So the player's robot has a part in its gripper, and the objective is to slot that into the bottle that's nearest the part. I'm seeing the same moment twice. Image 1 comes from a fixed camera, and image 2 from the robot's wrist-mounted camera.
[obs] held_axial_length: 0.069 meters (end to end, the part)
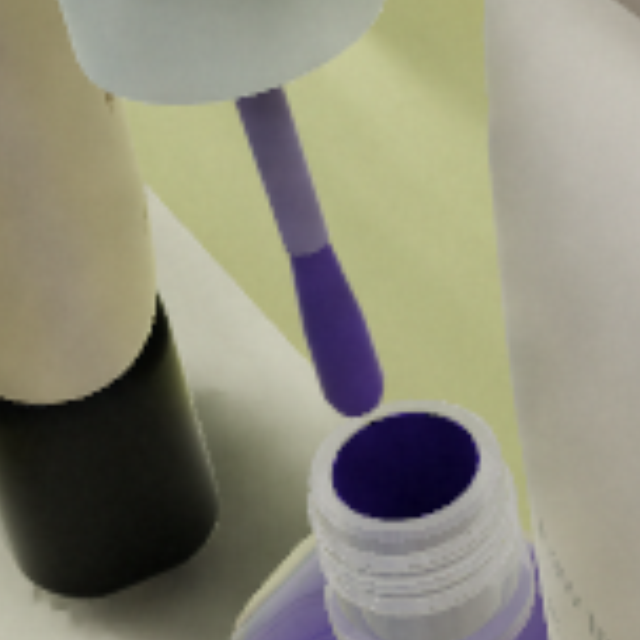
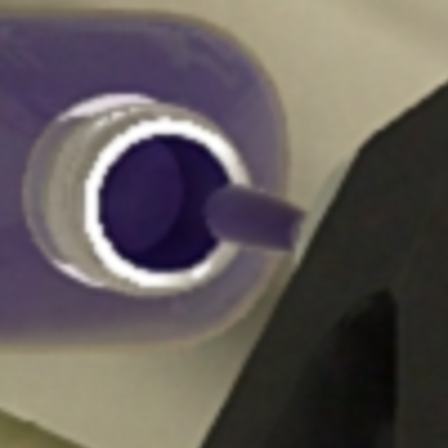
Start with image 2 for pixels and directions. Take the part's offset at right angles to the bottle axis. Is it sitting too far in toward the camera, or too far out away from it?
Too far out away from it

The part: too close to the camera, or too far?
Too far

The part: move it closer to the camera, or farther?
Closer

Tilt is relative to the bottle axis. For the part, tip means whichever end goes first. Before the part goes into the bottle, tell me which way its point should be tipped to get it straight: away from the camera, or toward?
Away
